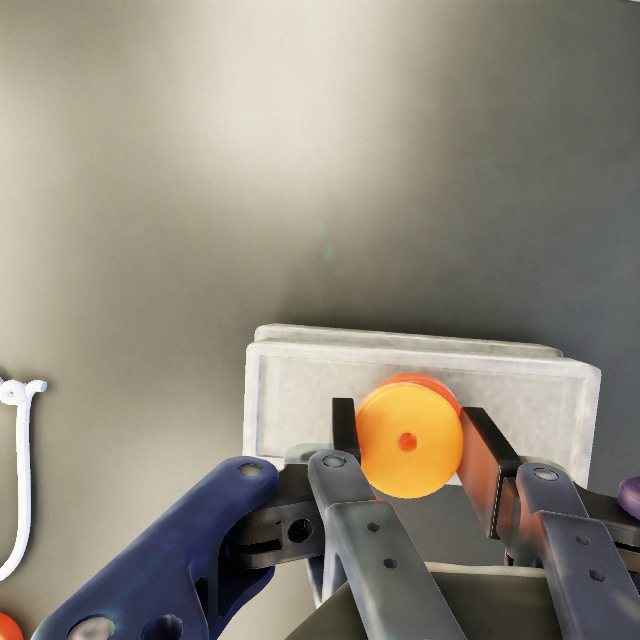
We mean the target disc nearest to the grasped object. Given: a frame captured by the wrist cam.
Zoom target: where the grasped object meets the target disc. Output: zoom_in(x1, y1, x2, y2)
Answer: zoom_in(290, 320, 500, 530)
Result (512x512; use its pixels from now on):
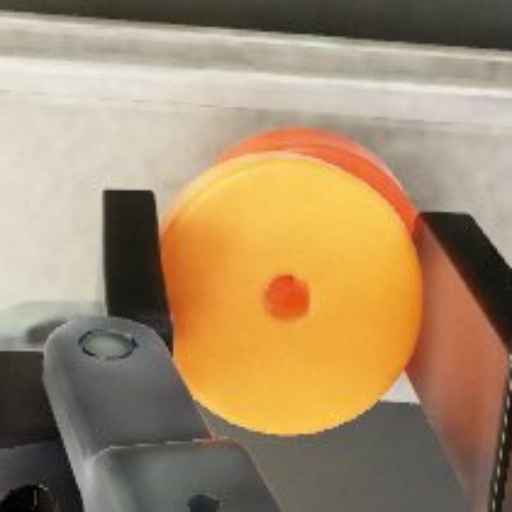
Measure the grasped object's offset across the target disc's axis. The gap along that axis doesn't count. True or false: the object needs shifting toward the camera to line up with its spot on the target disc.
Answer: False
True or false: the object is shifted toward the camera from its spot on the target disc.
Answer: True
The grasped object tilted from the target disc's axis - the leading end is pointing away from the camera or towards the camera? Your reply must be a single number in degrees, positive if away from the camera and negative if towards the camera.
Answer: 8
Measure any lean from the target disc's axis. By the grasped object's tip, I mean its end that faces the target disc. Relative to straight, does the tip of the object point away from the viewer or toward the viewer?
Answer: away
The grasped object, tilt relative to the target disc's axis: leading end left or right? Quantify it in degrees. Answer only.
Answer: 7° left
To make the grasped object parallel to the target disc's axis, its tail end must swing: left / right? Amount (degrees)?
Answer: 7° left
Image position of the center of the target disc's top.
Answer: (304, 263)
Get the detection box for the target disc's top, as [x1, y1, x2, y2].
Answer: [183, 146, 427, 378]
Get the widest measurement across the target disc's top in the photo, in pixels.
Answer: 245
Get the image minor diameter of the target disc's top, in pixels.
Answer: 231
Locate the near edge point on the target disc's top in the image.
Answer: (278, 147)
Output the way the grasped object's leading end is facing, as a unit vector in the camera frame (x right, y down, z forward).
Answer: [0.00, 0.03, 1.00]
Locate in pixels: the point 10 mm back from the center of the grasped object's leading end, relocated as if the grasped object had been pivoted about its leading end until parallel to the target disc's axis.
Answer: (279, 308)
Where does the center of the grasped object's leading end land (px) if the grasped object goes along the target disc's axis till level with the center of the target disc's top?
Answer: (268, 253)
